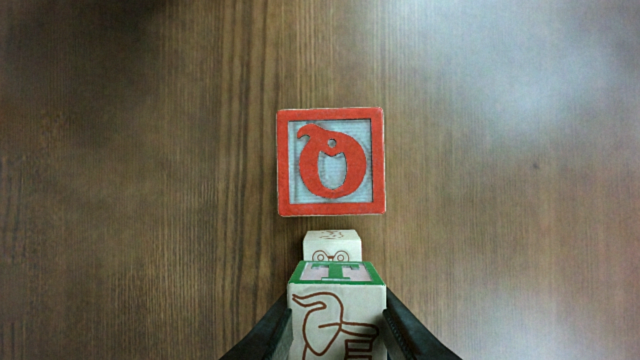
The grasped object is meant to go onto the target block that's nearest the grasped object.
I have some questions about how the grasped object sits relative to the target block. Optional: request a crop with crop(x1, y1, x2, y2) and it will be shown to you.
crop(240, 180, 420, 360)
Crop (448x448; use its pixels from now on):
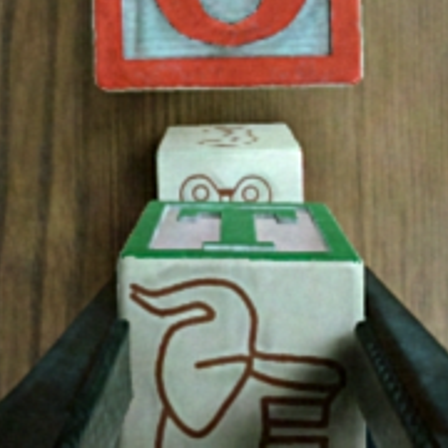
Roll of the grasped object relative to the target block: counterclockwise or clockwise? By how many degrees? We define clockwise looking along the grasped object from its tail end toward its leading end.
clockwise, 2°
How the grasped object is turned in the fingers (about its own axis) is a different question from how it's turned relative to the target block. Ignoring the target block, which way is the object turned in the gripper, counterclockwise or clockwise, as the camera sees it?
It's turned clockwise in the gripper.
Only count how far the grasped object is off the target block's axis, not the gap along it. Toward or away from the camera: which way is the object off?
Away from the camera
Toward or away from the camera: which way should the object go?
Toward the camera
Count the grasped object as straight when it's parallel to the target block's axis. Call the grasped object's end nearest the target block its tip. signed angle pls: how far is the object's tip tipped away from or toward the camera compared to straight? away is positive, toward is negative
+4°
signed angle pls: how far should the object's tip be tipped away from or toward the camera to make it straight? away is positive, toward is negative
-4°
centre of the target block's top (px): (231, 223)
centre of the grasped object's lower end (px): (236, 294)
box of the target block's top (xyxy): [155, 149, 307, 298]
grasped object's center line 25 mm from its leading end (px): (238, 370)
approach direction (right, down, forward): [0.03, 0.02, 1.00]
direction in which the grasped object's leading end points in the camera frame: [0.05, 0.09, 0.99]
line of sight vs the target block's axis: 19°
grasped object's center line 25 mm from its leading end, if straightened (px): (243, 385)
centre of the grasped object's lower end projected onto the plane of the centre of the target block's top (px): (232, 237)
